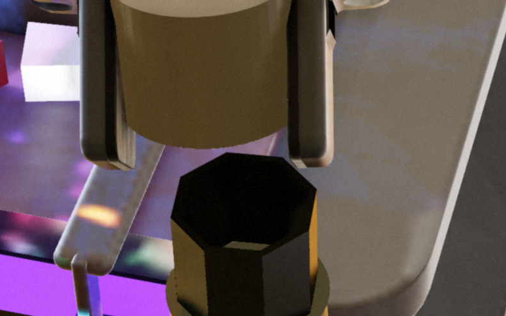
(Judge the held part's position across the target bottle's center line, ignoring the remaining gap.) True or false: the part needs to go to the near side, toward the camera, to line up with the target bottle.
True
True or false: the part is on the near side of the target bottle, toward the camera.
False
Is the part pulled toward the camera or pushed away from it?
pushed
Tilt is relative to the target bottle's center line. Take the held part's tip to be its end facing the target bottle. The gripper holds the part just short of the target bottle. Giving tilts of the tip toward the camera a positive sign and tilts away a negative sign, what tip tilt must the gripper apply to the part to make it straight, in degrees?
-14°
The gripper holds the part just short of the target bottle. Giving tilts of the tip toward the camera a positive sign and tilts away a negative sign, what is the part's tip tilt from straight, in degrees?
+14°
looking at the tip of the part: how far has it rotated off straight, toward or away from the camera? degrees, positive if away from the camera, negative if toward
-14°
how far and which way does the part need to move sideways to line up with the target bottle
4.6 mm right
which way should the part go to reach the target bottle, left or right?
right
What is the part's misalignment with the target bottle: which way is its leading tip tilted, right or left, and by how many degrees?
Right, 2 degrees
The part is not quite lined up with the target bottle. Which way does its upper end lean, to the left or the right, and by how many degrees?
To the left, 2°
